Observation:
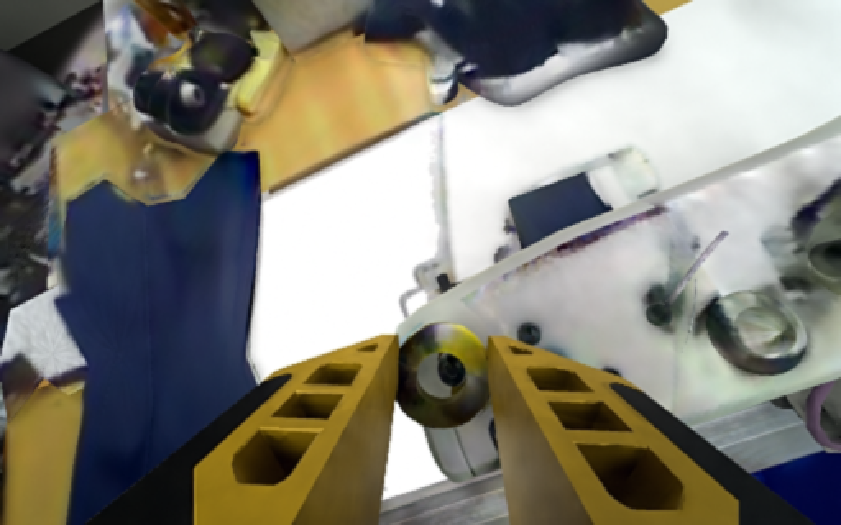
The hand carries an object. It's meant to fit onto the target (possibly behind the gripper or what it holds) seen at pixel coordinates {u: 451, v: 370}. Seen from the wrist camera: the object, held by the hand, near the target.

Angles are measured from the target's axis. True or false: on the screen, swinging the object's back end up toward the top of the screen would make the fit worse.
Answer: False
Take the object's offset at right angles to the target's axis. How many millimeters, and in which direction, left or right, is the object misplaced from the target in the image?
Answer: 3.6 mm, left
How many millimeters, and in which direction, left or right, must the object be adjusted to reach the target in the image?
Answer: 3.6 mm, right
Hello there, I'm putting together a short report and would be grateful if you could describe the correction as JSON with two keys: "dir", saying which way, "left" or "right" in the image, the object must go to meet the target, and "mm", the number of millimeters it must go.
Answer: {"dir": "right", "mm": 3.6}
